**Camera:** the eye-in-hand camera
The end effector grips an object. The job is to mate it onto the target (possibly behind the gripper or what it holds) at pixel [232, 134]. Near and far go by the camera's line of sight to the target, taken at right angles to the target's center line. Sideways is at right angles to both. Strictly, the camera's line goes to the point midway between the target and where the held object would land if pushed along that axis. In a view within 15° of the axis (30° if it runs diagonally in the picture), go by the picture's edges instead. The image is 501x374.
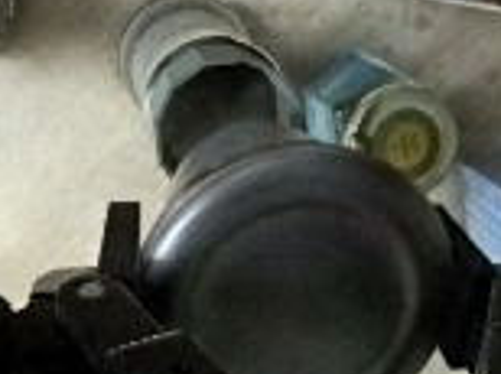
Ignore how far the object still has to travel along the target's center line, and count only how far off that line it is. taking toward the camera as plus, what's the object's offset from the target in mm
-18.4 mm

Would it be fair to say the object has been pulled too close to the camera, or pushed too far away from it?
pushed
